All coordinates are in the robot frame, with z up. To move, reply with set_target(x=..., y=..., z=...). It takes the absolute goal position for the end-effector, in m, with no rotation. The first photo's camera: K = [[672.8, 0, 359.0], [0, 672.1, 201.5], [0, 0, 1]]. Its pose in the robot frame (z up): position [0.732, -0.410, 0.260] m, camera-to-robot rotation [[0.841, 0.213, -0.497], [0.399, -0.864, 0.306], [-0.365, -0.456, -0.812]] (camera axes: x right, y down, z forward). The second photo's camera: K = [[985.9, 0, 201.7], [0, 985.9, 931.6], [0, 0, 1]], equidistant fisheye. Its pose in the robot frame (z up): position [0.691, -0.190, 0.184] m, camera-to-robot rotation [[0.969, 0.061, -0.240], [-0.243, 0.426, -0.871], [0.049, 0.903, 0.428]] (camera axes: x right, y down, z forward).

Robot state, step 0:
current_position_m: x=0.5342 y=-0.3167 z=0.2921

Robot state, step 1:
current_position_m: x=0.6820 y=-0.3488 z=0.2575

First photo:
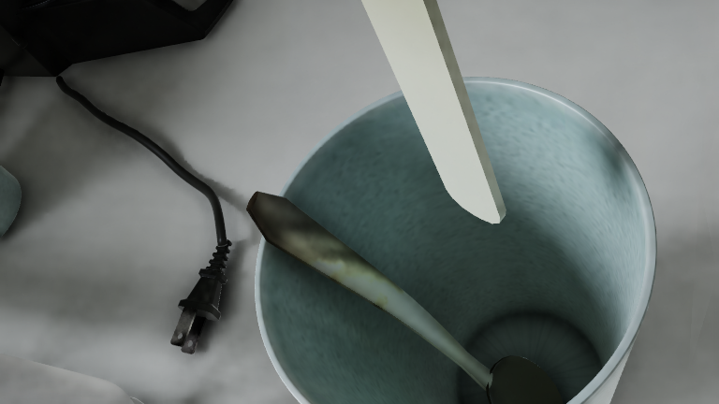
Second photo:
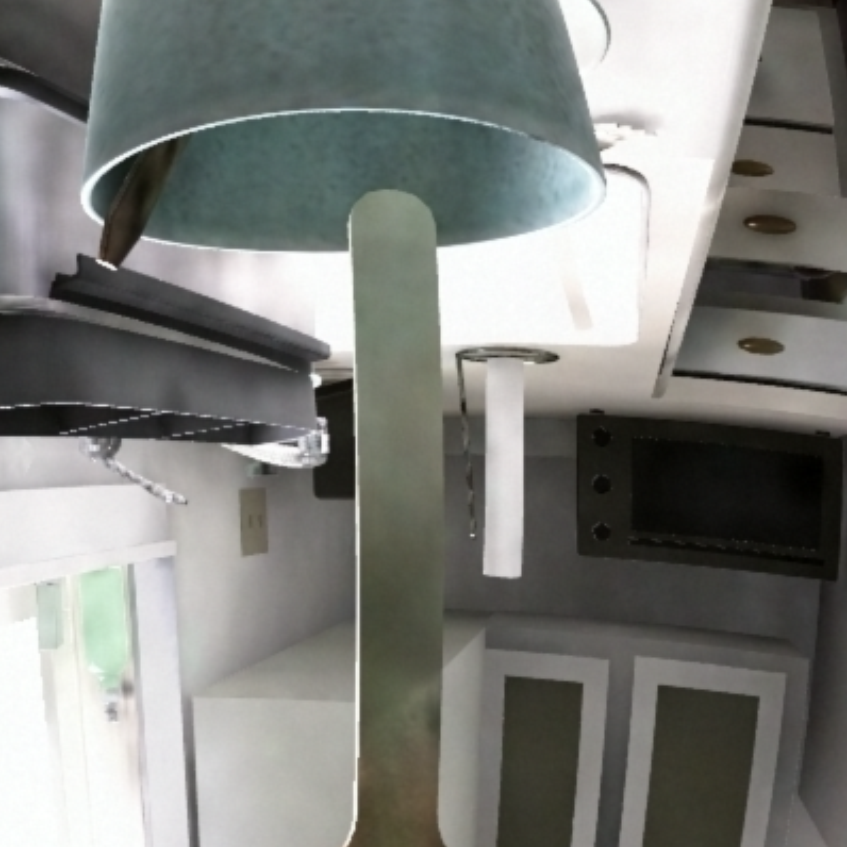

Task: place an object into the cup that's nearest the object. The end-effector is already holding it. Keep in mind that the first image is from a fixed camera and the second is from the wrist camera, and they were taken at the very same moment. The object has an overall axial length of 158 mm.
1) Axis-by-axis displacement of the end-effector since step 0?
x=0.1478 y=-0.0321 z=-0.0346
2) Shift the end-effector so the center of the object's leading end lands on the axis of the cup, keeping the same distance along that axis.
set_target(x=0.6737, y=-0.3573, z=0.2575)
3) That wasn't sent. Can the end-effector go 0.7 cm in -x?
set_target(x=0.6750, y=-0.3488, z=0.2575)
